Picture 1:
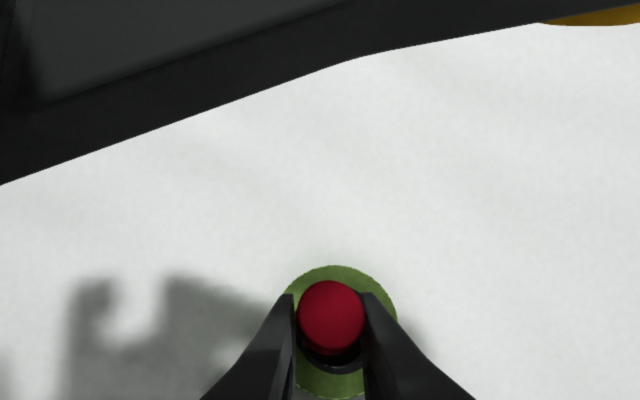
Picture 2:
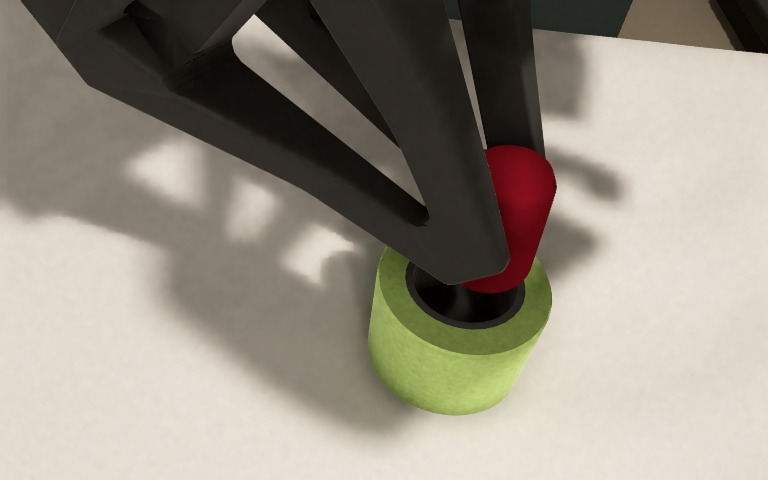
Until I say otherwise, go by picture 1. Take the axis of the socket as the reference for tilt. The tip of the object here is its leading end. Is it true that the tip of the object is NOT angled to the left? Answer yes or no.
no

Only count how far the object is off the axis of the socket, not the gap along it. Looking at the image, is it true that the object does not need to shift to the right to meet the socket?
No

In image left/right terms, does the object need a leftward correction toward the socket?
No

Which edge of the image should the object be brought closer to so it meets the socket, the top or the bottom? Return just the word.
bottom

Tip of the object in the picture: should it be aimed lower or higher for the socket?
lower

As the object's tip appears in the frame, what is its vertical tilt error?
Tip tilted up

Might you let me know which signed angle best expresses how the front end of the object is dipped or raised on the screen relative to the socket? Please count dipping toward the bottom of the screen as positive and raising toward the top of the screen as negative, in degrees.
-2°
